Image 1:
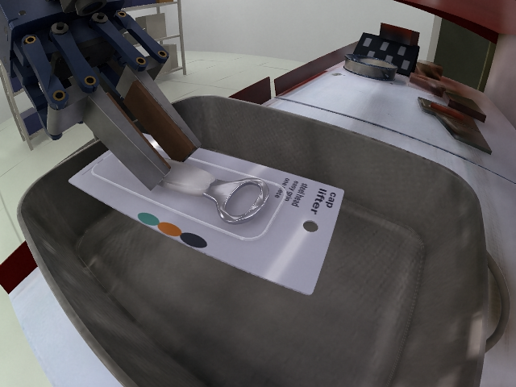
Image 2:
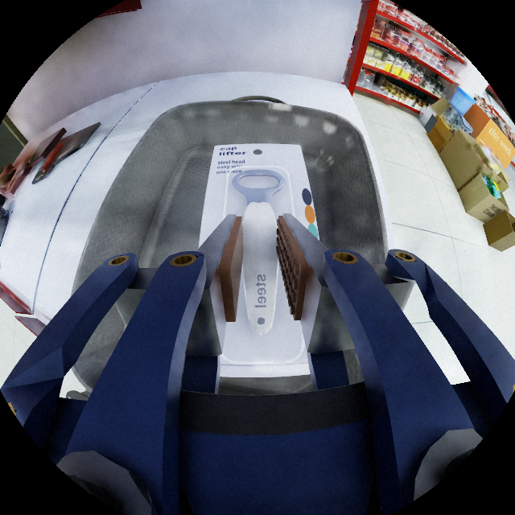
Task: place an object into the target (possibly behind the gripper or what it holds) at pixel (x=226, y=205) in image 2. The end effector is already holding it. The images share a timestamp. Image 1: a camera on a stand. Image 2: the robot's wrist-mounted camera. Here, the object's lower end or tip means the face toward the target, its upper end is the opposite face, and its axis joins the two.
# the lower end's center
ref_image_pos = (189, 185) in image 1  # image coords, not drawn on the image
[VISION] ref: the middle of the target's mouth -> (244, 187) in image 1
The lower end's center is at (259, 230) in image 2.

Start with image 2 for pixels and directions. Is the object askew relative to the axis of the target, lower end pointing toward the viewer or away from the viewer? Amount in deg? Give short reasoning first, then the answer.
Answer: Lower end at (259, 230)
10 mm back along its center line: (259, 221)
If it were straight, that would be at (259, 221)
The difference has a component of 0.5 px away from the viewer
At about 1.63 px/mm, that's 0.5 / 1.63 = 0.3 mm
Its upper end leans asin(0.3 / 10) = 2° that way, so its lower end points toward the viewer
=> 2° toward
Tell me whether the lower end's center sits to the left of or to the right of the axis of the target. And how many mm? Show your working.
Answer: Lower end at (259, 230), target at (226, 205)
Gap along the axis ≈ 9.3 mm
Pushed straight in, it lands at (259, 236)
Its miss has a component of 28.1 px to the right
Scale that way ≈ 1.54 px/mm
Offset = 28.1 / 1.54 = 18.2 mm
=> 18.2 mm right
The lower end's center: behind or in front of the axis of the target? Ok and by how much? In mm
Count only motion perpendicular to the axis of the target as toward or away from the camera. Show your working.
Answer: Image 2: lower end at (259, 230), target at (226, 205)
Image 1: lower end at (189, 185), target at (244, 187)
Let g be the gap along the axis, d the offset away from image 2's camera, and s the offset to the right in image 2
s ≈ 18.3 mm
In image 2 it looks -18.1 mm out along the axis: 0.57 g + 0.82 d - 0.1 s = -18.1
In image 1 it looks 2.0 mm out along the axis: 0.77 g - 0.22 d - 0.6 s = 2.0
Solving: g = 9.3 mm, d = -26.3 mm
=> 26.3 mm in front
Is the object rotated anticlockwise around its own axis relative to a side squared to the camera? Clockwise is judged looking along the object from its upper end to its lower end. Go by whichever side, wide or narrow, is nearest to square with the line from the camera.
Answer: yes
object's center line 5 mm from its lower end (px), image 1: (187, 178)
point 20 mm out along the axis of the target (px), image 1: (244, 159)
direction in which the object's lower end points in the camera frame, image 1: [-0.04, 0.75, 0.66]
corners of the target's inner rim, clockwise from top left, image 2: (169, 106), (354, 119), (363, 441), (64, 369)
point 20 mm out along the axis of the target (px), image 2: (222, 187)
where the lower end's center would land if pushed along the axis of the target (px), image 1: (191, 197)
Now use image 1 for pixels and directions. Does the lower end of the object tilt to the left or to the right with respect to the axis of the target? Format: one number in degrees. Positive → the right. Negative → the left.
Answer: -1
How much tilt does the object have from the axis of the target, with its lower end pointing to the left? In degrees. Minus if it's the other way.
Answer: 1
